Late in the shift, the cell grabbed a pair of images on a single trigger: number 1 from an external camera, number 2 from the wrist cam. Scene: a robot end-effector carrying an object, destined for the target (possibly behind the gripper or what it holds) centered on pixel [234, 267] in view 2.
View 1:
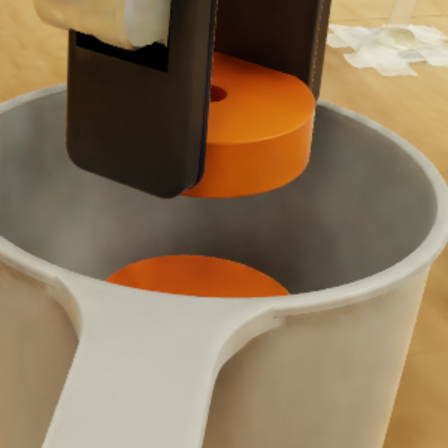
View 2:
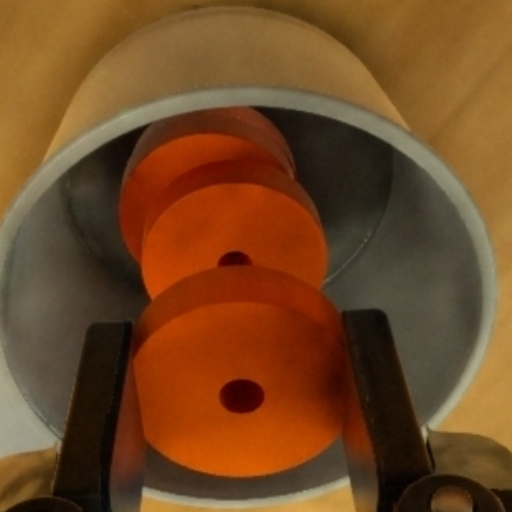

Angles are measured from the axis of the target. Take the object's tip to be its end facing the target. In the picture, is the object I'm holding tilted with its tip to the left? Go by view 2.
No
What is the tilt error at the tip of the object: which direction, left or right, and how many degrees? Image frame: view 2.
Right, 2°
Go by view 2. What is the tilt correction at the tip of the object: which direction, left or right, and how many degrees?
Left, 2°
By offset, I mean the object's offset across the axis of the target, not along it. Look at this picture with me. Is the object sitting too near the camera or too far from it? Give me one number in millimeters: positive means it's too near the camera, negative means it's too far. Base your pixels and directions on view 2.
+2.0 mm
